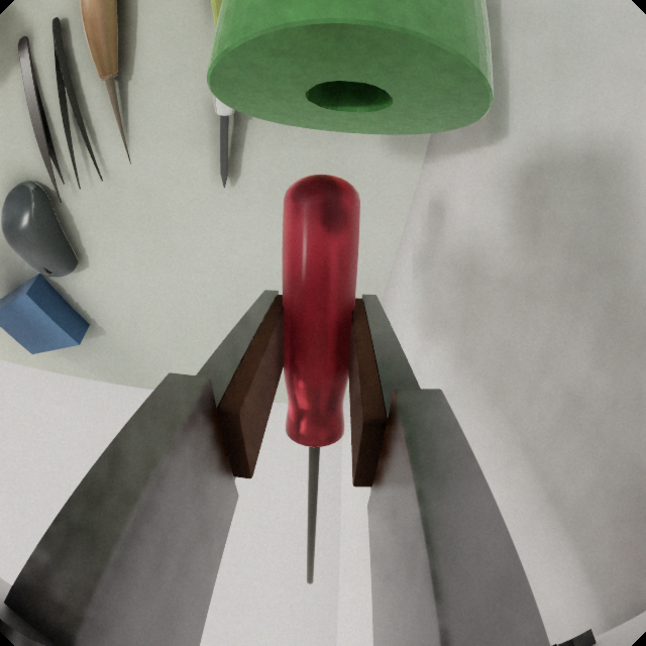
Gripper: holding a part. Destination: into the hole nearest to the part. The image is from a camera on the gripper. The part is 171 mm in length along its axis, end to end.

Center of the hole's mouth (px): (349, 98)
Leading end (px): (323, 175)
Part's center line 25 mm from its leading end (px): (319, 280)
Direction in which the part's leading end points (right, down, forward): [0.04, -0.96, -0.28]
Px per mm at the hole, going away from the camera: 1.4
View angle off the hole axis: 68 deg
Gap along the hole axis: 21.0 mm
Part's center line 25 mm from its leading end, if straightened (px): (315, 279)
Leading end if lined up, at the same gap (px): (343, 178)
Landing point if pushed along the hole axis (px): (329, 94)

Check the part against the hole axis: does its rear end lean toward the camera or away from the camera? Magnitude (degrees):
Toward, 3 deg

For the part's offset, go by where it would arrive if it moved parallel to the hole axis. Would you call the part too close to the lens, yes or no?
Yes

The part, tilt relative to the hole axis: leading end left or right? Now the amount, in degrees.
Left, 2 deg

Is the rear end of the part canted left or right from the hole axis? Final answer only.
Right
